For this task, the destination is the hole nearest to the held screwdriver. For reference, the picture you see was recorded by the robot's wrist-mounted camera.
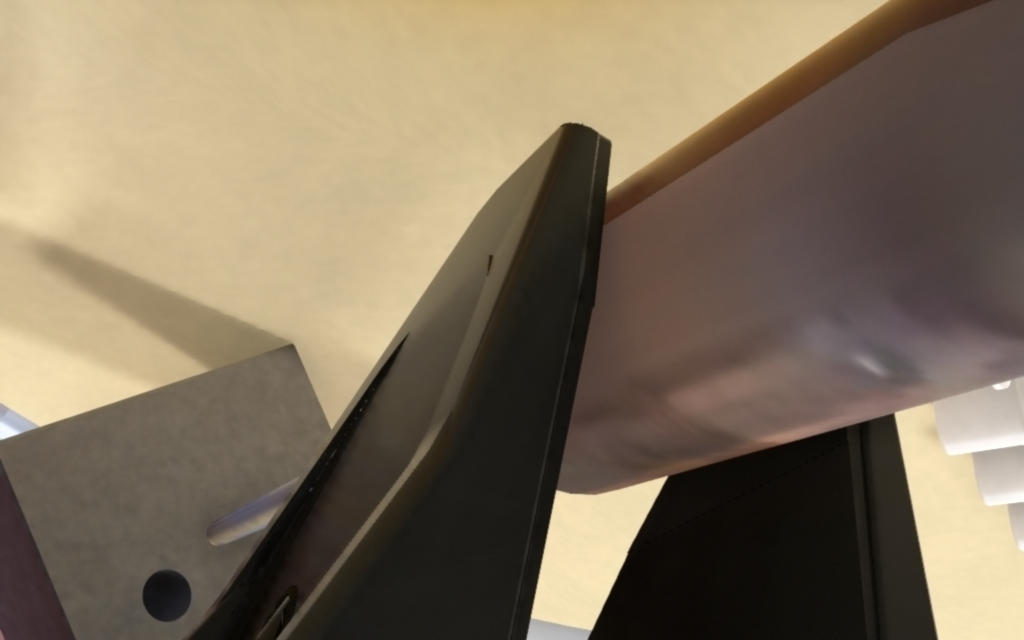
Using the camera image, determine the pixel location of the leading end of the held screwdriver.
(218, 533)
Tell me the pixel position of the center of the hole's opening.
(167, 595)
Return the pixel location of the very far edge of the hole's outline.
(189, 586)
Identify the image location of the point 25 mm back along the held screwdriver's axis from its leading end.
(265, 511)
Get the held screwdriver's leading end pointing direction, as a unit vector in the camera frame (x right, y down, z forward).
[-0.48, 0.28, 0.83]
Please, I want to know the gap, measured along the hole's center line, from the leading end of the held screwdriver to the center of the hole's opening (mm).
15
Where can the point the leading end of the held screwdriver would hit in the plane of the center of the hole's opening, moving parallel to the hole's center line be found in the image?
(177, 550)
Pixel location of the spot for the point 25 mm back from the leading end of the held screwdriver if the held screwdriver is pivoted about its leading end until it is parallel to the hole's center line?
(300, 498)
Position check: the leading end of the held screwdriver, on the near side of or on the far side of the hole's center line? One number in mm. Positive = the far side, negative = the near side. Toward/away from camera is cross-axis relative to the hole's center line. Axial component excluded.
+4
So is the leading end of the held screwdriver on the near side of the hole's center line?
No
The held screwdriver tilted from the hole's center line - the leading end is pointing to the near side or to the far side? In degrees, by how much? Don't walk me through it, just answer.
13.2° to the far side
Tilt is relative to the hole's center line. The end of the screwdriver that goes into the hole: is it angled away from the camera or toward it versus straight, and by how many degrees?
Away from the camera, 13.2°
